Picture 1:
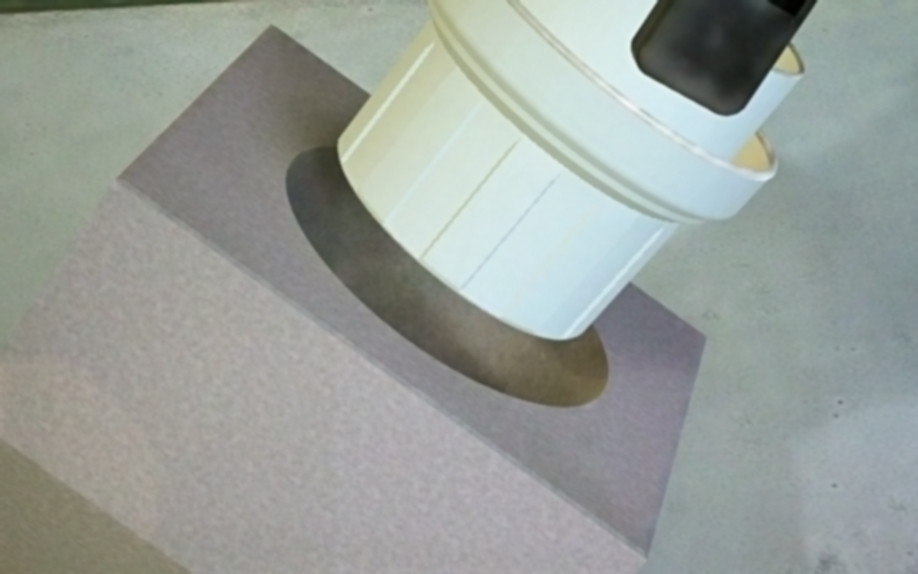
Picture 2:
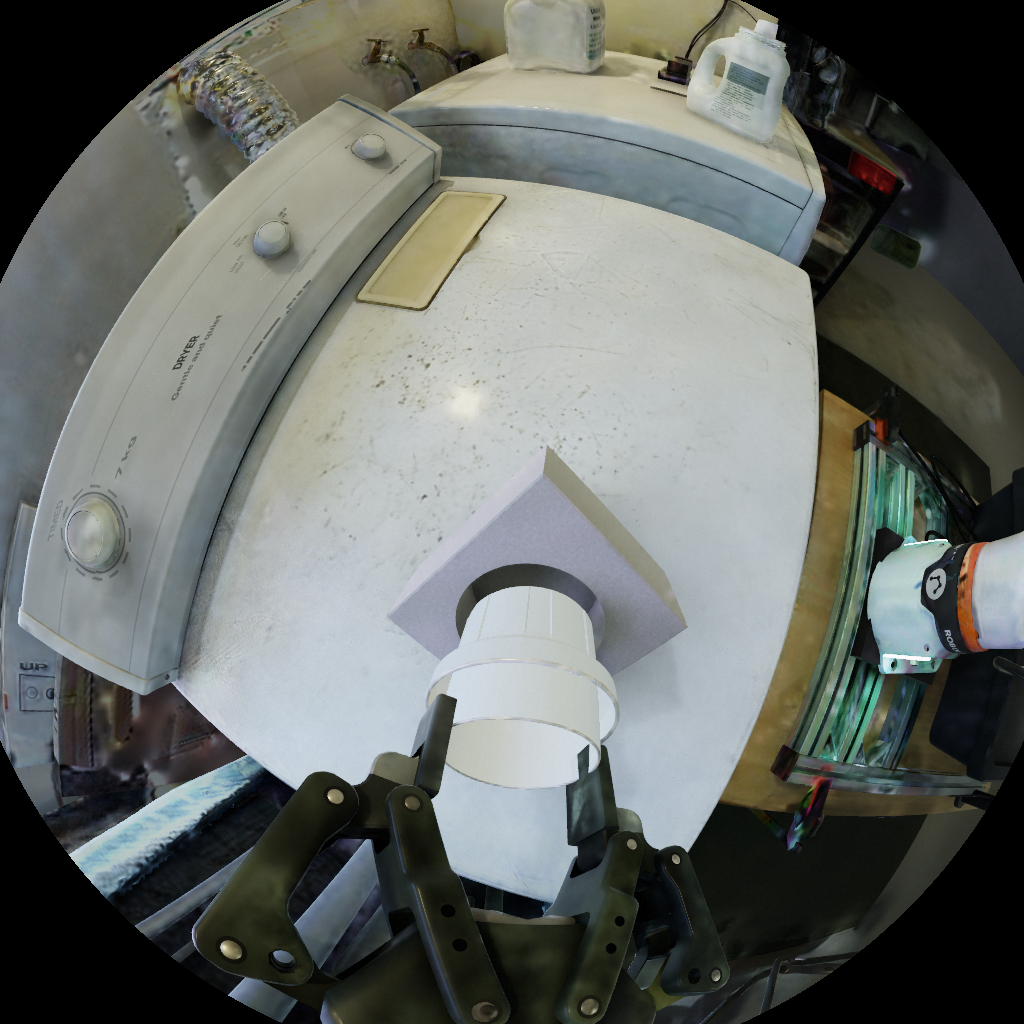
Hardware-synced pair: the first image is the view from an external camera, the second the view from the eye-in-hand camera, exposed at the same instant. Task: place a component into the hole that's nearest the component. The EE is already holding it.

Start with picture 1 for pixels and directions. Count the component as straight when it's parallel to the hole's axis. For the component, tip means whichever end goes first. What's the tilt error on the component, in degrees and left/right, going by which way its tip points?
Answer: 3° left
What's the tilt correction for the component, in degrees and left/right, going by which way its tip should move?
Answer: 3° right
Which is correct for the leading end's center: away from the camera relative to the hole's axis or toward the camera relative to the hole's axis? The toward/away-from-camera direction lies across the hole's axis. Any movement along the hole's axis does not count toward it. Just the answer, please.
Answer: Toward
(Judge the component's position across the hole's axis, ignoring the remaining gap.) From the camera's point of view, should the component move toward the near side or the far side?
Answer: Toward the far side.
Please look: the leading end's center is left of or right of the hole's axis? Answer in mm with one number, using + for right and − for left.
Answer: -2.8
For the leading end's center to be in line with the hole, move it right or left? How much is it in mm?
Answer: 2.8 mm right
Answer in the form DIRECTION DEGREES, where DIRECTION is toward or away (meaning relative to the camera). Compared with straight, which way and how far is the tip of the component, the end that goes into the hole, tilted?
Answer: toward 5
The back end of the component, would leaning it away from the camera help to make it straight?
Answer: No
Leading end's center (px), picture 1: (458, 236)
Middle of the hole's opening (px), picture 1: (450, 272)
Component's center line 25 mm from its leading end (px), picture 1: (542, 135)
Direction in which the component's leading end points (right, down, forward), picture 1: [-0.61, 0.73, 0.31]
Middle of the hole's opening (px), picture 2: (529, 628)
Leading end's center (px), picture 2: (529, 633)
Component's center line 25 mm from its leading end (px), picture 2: (525, 675)
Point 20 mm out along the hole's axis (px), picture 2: (525, 656)
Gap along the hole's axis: 7.8 mm
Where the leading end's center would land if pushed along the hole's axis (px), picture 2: (530, 623)
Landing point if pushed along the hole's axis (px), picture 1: (435, 267)
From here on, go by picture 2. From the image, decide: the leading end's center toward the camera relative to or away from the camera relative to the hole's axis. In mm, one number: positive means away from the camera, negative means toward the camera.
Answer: -3.5
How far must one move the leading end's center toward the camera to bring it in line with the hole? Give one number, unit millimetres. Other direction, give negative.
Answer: -3.5
